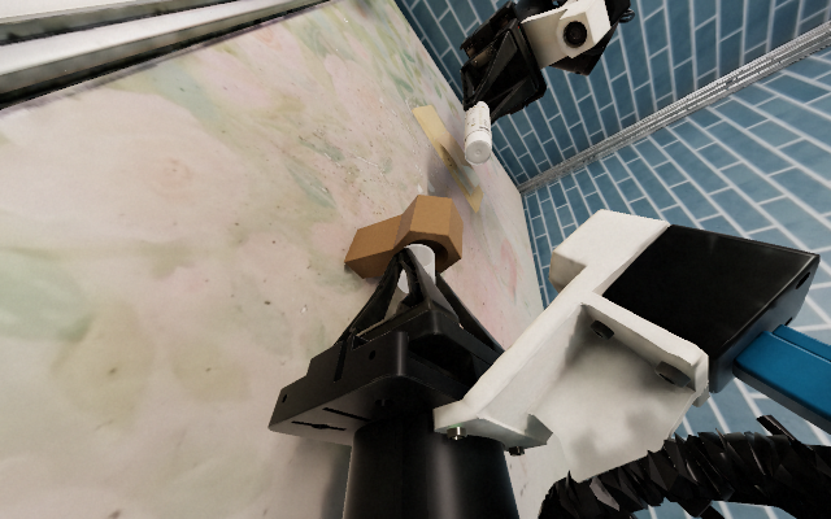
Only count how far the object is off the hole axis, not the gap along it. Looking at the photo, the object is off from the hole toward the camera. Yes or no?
No
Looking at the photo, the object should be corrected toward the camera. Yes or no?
Yes
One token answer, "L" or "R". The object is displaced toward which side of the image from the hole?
L
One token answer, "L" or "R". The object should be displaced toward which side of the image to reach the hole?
R
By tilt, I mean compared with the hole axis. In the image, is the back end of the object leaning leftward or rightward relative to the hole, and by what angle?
Rightward, 7°
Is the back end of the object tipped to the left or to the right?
right
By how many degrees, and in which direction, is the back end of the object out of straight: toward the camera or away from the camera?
6°, toward the camera
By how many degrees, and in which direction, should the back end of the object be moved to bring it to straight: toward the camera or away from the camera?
6°, away from the camera
